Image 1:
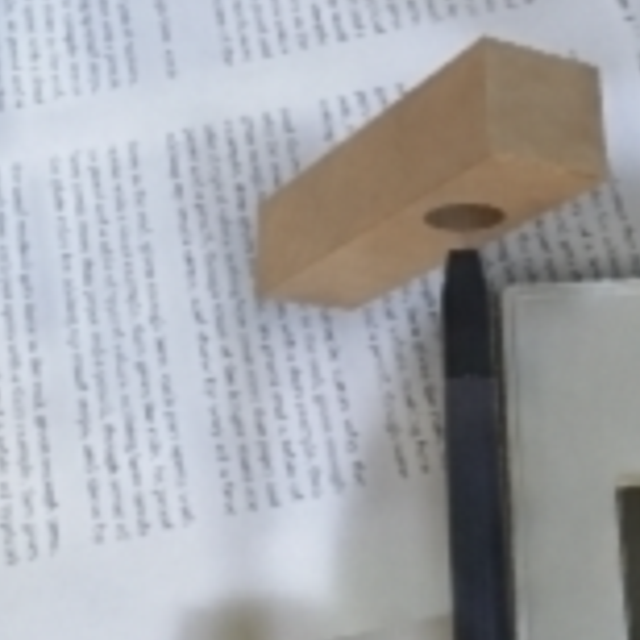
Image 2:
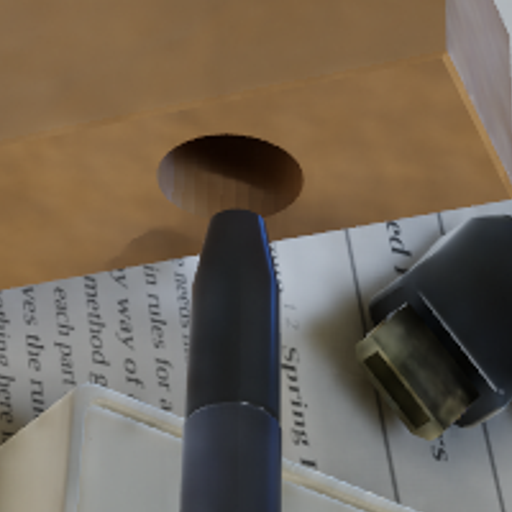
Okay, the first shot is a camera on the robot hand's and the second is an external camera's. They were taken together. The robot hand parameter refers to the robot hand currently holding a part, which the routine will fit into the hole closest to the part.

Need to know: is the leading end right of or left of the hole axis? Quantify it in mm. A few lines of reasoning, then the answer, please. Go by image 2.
Leading end at (237, 216), hole at (230, 178)
Gap along the axis ≈ 5.5 mm
Pushed straight in, it lands at (239, 166)
Its miss has a component of 8.9 px right
Scale that way ≈ 11.11 px/mm
Offset = 8.9 / 11.11 = 0.8 mm
Answer: 0.8 mm right

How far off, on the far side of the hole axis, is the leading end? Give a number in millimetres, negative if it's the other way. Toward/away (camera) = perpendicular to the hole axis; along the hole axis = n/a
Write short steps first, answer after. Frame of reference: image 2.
Image 2: leading end at (237, 216), hole at (230, 178)
Image 1: leading end at (462, 246), hole at (464, 217)
Let g be the gap along the axis, d the offset away from image 2's camera, and s the offset to the right in image 2
s ≈ 0.8 mm
In image 2 it looks 3.3 mm out along the axis: 0.8 g + 0.59 d = 3.3
In image 1 it looks -0.4 mm across the axis (right is positive): 0.57 d + 0.82 s = -0.4
Solving: g = 5.5 mm, d = -1.9 mm
Answer: -1.9
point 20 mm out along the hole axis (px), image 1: (469, 339)
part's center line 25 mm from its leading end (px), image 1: (470, 405)
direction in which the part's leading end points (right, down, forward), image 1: [-0.04, -0.93, 0.37]
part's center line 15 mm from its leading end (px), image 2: (234, 360)
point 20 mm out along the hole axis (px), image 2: (222, 366)
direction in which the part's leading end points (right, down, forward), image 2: [0.08, -0.77, 0.63]
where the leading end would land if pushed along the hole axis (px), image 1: (461, 213)
